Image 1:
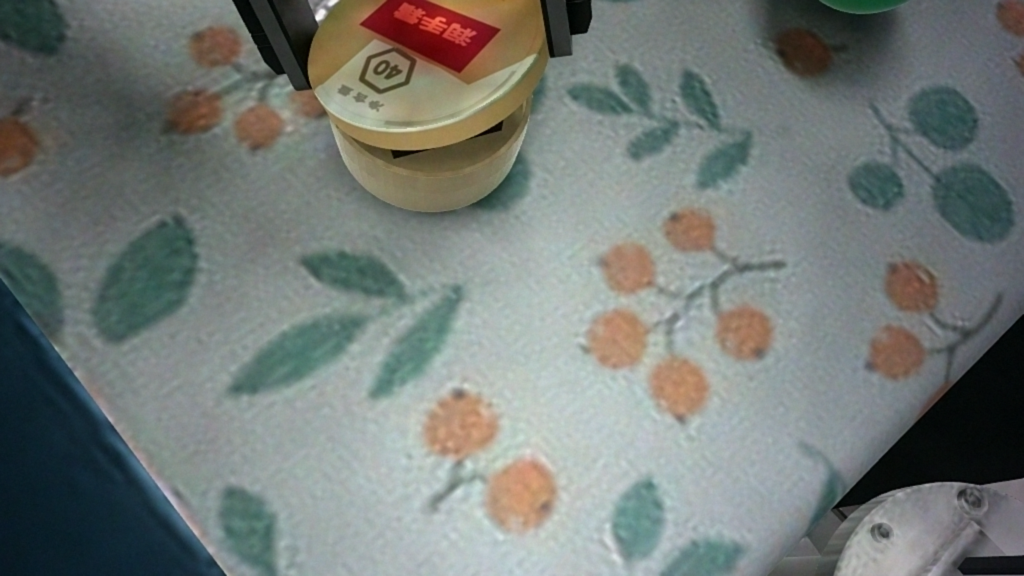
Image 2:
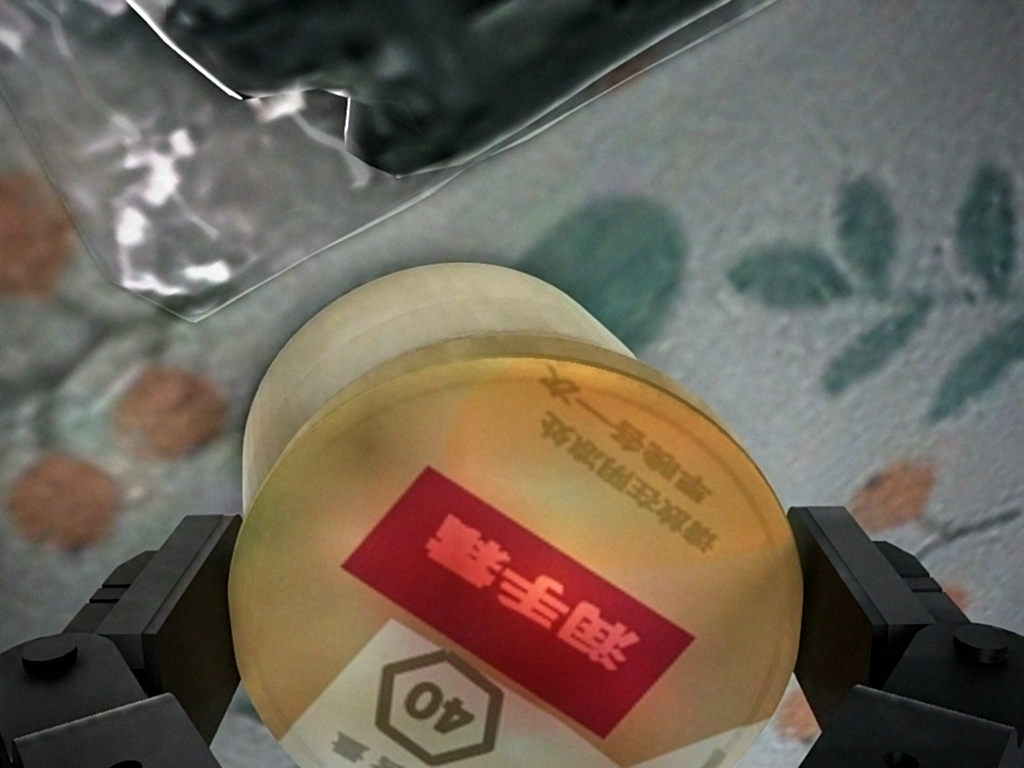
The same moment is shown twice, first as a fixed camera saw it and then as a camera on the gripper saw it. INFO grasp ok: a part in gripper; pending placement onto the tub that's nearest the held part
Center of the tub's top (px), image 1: (430,86)
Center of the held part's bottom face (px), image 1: (433,59)
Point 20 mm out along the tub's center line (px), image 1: (431,46)
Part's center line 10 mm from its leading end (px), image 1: (424,34)
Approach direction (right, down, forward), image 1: [-0.12, 0.36, 0.93]
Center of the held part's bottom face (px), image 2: (515,588)
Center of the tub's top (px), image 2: (484,535)
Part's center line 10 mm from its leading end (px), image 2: (515,629)
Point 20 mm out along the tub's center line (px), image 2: (525,625)
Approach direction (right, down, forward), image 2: [-0.29, -0.48, 0.83]
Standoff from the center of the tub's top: 13 mm
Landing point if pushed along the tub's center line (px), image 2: (489,531)
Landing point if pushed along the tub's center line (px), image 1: (432,85)
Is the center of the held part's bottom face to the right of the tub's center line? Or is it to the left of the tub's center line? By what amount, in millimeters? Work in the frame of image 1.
1 mm right
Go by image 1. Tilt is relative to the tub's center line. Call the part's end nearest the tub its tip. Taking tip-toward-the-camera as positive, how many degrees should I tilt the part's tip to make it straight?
-10 degrees
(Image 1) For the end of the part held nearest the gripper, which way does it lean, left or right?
left
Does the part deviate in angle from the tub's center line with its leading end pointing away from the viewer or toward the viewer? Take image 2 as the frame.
Away
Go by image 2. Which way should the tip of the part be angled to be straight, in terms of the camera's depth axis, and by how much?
Toward the camera, 15°
